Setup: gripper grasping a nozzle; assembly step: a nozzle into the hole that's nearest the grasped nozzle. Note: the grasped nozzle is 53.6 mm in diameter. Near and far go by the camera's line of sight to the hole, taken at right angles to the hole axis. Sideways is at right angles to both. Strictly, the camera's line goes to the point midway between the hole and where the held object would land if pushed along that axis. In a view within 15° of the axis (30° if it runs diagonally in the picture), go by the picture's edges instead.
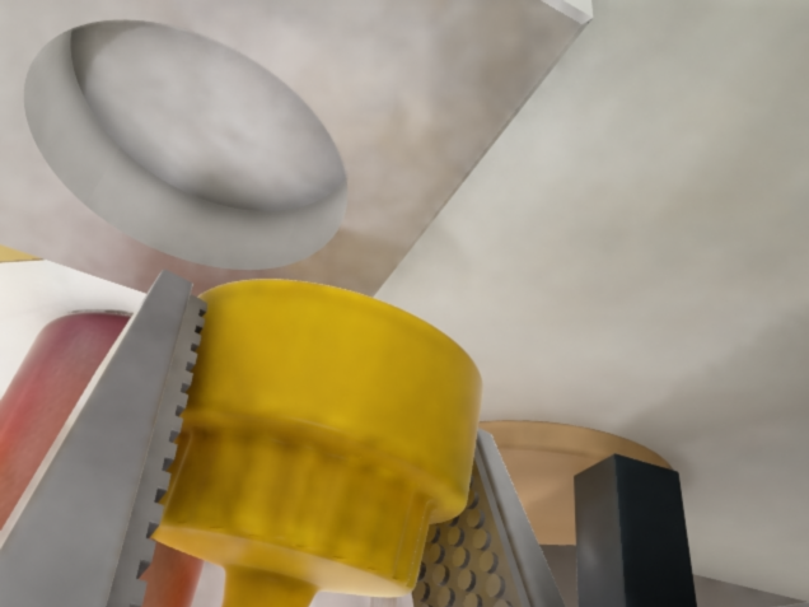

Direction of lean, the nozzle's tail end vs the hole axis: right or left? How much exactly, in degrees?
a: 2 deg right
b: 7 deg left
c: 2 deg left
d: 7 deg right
c
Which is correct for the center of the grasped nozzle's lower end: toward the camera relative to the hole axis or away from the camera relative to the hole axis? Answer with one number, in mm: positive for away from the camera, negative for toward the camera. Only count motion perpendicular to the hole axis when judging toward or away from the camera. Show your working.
Leading end at (334, 364), hole at (192, 170)
Gap along the axis ≈ 22.3 mm
Pushed straight in, it lands at (355, 268)
Its miss has a component of 38.5 px away from the camera
Scale that way ≈ 3.43 px/mm
Offset = 38.5 / 3.43 = 11.2 mm
Final answer: 11.2
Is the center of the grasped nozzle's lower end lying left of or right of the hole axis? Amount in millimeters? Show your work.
Leading end at (334, 364), hole at (192, 170)
Gap along the axis ≈ 22.3 mm
Pushed straight in, it lands at (355, 268)
Its miss has a component of 184.4 px right
Scale that way ≈ 5.51 px/mm
Offset = 184.4 / 5.51 = 33.5 mm
Final answer: right, 33.5 mm
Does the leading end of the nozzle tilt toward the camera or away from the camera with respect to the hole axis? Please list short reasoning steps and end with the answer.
If it were straight, the nozzle would be seen about 62° from end-on
It's seen about 66° from end-on
Its tail end leans 66 - 62 = 4° away from the camera, so its leading end points toward the camera
Final answer: toward
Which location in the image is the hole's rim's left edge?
(24, 111)
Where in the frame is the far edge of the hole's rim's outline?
(181, 258)
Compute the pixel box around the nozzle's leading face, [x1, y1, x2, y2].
[186, 277, 483, 424]
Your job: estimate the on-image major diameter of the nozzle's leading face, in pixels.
307 px
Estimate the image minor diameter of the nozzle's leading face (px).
128 px
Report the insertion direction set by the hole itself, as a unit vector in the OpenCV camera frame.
[0.12, -0.81, 0.57]
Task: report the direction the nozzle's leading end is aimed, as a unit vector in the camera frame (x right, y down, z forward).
[0.19, -0.84, 0.51]
